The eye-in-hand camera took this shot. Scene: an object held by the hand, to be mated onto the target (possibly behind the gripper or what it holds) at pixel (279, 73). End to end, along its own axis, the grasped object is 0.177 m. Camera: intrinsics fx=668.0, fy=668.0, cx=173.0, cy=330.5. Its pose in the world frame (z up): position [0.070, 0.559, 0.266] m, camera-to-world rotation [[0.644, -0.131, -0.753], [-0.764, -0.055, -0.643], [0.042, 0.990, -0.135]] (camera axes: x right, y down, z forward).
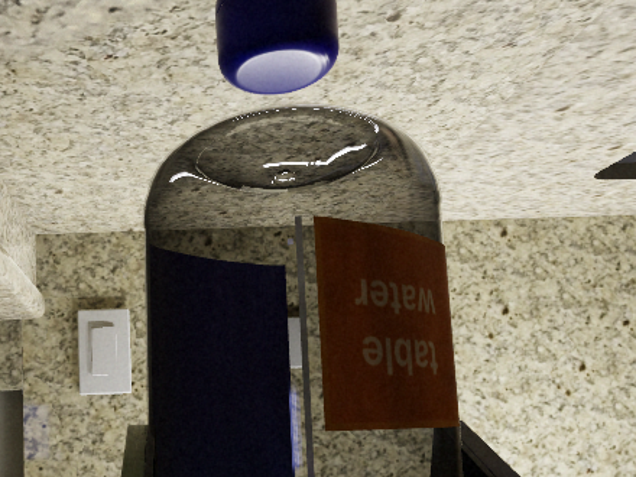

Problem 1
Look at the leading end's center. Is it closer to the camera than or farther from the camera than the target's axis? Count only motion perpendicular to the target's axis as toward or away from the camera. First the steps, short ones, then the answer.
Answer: Leading end at (284, 152), target at (279, 73)
Gap along the axis ≈ 22.8 mm
Pushed straight on, it lands at (278, 65)
Its miss has a component of 8.2 px closer to the camera
Scale that way ≈ 2.01 px/mm
Offset = 8.2 / 2.01 = 4.1 mm
Final answer: Closer

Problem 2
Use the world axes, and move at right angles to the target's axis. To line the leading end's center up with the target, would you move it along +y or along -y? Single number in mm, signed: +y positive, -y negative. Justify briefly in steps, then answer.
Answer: Move right ≈ 0.0 mm, along [0.78, -0.63, 0.00]
Move farther from the camera ≈ 4.1 mm, along [-0.63, -0.78, 0.00]
y: 0.0 × -0.63 + 4.1 × -0.78 = -3.2 mm
Final answer: -3.2

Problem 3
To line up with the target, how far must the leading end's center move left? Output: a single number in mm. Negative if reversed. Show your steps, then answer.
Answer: Leading end at (284, 152), target at (279, 73)
Gap along the axis ≈ 22.8 mm
Pushed straight on, it lands at (278, 65)
Its miss has a component of 0.1 px left
Scale that way ≈ 4.04 px/mm
Offset = 0.1 / 4.04 = 0.0 mm
Final answer: 0.0

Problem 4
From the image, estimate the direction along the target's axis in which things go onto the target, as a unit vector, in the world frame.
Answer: [0.00, 0.00, -1.00]

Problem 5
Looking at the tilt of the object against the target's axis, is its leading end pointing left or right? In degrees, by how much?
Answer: Right, 1°

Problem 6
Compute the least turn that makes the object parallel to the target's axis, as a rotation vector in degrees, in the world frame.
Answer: [1, 1, 0]

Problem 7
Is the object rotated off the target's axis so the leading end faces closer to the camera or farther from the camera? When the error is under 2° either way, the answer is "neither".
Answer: neither

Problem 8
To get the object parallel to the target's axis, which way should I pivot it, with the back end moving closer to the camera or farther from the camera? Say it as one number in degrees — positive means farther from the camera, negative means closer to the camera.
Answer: 0
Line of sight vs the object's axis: 68°
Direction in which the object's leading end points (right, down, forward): [-0.02, -0.99, 0.14]
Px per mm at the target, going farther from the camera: 2.0
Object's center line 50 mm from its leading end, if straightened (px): (298, 355)
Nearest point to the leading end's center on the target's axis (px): (284, 158)
